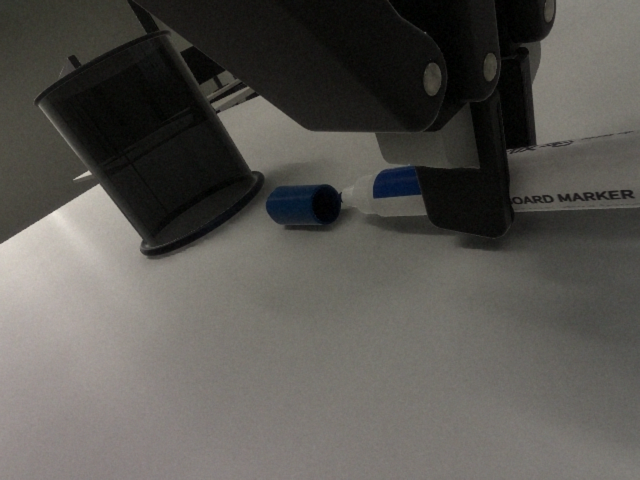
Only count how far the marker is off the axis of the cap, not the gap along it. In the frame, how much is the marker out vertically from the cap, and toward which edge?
2.6 mm, toward the top edge

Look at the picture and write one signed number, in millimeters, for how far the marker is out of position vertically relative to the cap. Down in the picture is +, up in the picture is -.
-2.6 mm

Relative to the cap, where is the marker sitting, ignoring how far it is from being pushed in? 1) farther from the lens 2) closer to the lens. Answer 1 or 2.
2

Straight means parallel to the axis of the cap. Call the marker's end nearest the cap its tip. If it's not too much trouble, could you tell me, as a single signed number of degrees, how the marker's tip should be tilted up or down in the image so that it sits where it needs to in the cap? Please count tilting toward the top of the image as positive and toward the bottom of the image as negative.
+2°

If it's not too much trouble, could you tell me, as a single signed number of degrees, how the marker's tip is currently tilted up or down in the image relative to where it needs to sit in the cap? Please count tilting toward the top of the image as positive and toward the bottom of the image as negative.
-2°
